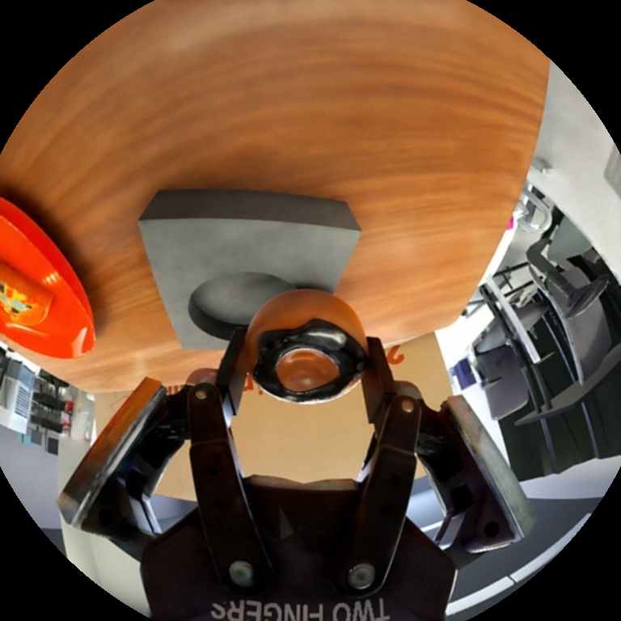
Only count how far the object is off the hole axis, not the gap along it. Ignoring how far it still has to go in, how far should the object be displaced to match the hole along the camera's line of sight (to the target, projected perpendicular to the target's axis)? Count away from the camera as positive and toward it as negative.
-3.8 mm

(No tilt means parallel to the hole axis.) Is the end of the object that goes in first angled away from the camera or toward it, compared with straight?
away

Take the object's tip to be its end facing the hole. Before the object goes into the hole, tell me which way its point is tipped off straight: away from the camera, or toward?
Away

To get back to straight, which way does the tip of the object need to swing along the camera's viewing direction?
Toward the camera

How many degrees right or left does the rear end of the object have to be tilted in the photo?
11° right.

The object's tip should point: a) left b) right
a

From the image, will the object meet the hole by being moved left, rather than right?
Yes

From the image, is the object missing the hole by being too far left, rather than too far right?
No

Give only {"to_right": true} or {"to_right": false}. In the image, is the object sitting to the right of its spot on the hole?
{"to_right": true}
